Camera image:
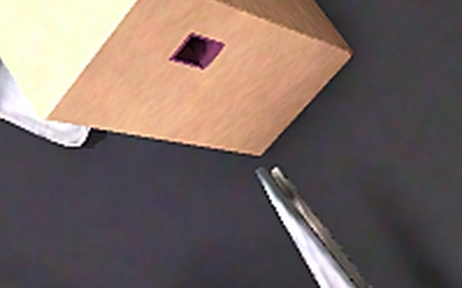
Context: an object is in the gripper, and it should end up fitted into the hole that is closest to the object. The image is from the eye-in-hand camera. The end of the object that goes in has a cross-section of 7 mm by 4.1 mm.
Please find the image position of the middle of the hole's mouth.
[198, 52]
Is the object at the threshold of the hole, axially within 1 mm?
no
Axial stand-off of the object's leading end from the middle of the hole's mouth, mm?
32.3 mm
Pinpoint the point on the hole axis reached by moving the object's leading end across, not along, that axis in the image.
[280, 168]
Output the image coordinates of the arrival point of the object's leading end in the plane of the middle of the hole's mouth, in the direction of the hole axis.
[185, 50]
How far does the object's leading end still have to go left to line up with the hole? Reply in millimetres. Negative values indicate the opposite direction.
-2.1
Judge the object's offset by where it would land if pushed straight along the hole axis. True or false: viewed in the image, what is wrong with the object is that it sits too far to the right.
False
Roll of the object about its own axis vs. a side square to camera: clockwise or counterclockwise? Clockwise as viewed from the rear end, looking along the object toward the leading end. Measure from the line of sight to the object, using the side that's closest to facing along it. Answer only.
counterclockwise
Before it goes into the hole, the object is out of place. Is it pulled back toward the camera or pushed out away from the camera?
Pulled back
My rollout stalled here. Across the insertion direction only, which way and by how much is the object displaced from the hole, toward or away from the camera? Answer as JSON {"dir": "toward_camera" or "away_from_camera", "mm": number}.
{"dir": "toward_camera", "mm": 2.8}
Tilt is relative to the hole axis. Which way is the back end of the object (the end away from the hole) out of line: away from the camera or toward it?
Away from the camera
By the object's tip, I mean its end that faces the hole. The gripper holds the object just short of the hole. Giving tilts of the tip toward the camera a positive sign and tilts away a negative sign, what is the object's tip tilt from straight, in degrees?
+10°
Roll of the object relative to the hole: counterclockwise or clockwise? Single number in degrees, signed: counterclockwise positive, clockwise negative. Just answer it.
-2
